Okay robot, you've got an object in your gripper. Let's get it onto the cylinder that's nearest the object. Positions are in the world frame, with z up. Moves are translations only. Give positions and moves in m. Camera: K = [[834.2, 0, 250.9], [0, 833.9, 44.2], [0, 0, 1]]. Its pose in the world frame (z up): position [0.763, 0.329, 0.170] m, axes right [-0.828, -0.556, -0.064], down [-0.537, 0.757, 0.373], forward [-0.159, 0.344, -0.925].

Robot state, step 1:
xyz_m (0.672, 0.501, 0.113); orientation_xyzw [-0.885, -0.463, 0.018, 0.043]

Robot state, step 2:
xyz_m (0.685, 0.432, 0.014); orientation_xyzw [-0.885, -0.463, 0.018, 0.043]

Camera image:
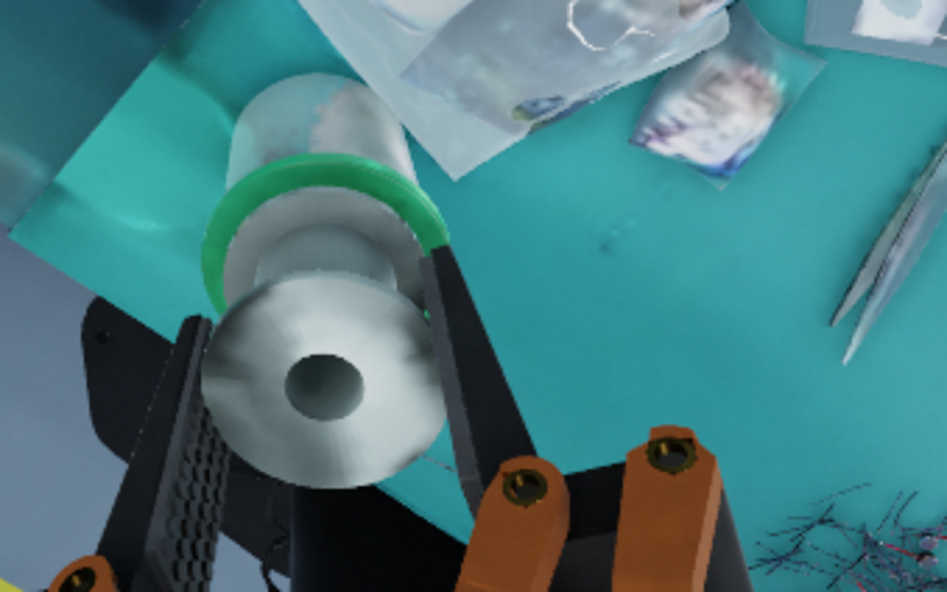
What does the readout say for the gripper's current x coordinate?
0.685
